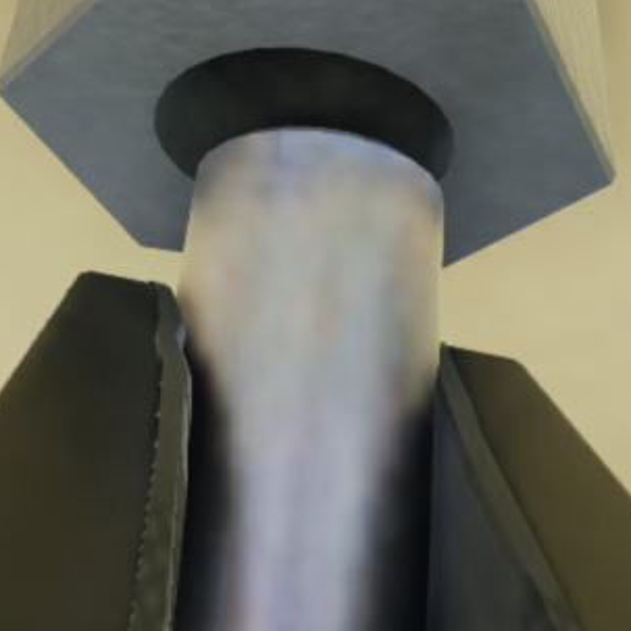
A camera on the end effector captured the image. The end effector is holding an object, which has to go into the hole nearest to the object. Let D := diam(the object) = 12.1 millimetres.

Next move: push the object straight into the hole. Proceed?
No. Tilt the object's back end 4 deg closer to the camera, pivoting on its leading end. Then slide it straight in.
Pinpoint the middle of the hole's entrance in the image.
[302, 139]
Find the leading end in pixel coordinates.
[319, 181]
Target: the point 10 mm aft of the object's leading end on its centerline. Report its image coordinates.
[299, 389]
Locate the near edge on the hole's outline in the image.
[308, 47]
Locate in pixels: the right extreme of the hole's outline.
[455, 154]
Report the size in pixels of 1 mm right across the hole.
19.9
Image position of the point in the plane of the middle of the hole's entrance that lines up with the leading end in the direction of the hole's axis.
[322, 141]
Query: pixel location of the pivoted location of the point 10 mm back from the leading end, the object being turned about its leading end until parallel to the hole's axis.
[304, 383]
